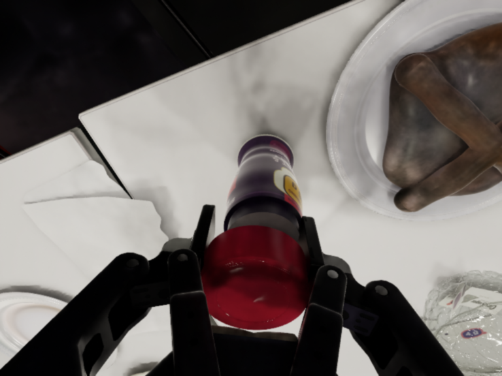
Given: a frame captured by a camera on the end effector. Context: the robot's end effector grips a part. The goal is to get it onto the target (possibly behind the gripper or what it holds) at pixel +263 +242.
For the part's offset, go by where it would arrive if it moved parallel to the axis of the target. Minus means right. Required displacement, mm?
-3.9 mm

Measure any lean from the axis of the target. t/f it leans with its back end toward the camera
false

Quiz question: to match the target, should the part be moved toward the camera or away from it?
Away from it

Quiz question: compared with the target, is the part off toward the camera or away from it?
Toward it
